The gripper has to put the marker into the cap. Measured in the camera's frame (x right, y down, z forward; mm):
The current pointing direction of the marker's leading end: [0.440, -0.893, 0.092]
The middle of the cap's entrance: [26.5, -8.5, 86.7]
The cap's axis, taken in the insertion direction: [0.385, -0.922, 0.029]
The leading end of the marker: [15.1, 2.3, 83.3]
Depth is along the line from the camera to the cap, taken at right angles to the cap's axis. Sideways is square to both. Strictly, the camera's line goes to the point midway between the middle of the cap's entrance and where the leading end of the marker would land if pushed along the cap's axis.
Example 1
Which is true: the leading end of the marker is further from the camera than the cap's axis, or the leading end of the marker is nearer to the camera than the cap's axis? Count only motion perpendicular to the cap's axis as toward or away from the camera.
Nearer

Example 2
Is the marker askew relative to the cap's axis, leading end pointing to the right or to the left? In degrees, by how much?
Right, 3 degrees

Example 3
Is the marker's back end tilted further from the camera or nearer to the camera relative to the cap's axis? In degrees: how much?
Nearer, 4 degrees

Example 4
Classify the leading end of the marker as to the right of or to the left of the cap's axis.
Left
